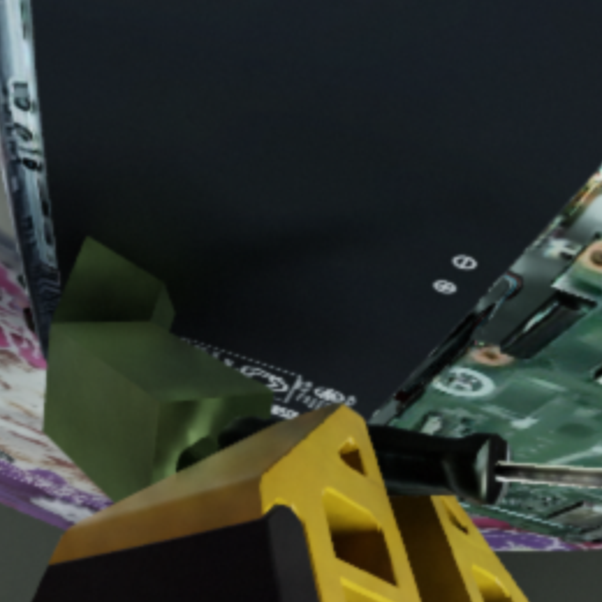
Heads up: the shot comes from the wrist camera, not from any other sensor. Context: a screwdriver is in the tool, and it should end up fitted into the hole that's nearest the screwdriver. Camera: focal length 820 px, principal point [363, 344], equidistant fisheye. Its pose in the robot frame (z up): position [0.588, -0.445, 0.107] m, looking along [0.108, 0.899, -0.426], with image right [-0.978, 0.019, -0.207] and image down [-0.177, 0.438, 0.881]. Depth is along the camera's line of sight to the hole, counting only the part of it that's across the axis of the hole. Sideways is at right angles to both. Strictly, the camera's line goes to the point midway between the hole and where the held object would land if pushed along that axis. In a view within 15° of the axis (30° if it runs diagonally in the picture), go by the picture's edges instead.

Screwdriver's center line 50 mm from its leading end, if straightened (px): [462, 593]
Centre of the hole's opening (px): [202, 467]
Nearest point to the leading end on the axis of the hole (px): [215, 476]
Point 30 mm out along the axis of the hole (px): [317, 550]
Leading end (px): [232, 445]
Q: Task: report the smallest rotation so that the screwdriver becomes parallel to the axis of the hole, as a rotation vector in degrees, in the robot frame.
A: [-11, 14, -6]
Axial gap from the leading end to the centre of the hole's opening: 3.8 mm
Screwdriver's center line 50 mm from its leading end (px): [491, 470]
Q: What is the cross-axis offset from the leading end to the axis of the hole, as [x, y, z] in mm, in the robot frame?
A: [1.9, 1.5, 5.4]
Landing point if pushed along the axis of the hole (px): [220, 437]
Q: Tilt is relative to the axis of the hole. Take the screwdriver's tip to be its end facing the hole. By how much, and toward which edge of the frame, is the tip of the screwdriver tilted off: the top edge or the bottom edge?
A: 17° toward the bottom edge
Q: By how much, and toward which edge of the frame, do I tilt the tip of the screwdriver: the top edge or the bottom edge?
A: 17° toward the top edge
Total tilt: 19°
